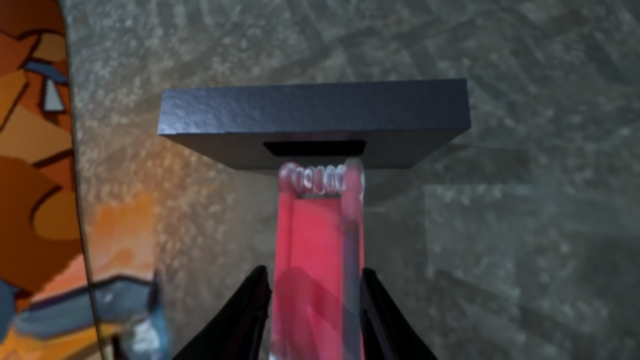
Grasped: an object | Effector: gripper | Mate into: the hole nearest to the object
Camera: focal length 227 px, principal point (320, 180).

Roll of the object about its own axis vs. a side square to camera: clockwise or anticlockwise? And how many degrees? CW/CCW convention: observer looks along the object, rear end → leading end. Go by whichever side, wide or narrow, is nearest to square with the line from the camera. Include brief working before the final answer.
Across its leading end, its midline runs from (286, 163) to (361, 158)
Square to the camera, that would run from (283, 159) to (361, 161)
So it's rolled about 18° anticlockwise
=> 18 degrees anticlockwise

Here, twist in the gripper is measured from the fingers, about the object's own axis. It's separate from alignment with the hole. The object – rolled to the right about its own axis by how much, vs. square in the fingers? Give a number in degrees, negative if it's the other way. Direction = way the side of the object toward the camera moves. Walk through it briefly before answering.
Across its leading end, its midline runs from (286, 163) to (361, 158)
Square in the fingers, that would run from (283, 159) to (361, 161)
So it's rolled about 18° to the left
=> -18

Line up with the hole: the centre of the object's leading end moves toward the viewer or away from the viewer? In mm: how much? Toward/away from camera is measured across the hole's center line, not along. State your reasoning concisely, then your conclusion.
Leading end at (322, 160), hole at (315, 149)
Gap along the axis ≈ 1.8 mm
Pushed straight in, it lands at (322, 157)
Its miss has a component of 8.0 px away from the viewer
Scale that way ≈ 0.56 px/mm
Offset = 8.0 / 0.56 = 14.3 mm
=> 14.3 mm toward

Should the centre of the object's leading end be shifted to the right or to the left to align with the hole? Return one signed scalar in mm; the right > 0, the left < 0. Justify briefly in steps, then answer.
Leading end at (322, 160), hole at (315, 149)
Gap along the axis ≈ 1.8 mm
Pushed straight in, it lands at (322, 157)
Its miss has a component of 6.3 px to the right
Scale that way ≈ 2.01 px/mm
Offset = 6.3 / 2.01 = 3.1 mm
=> -3.1

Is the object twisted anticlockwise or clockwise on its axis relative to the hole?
Anticlockwise

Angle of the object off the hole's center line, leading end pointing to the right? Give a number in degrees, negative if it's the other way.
1

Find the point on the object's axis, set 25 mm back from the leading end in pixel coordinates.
(320, 208)

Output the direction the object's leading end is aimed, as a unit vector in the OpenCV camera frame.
[0.02, -0.98, 0.19]
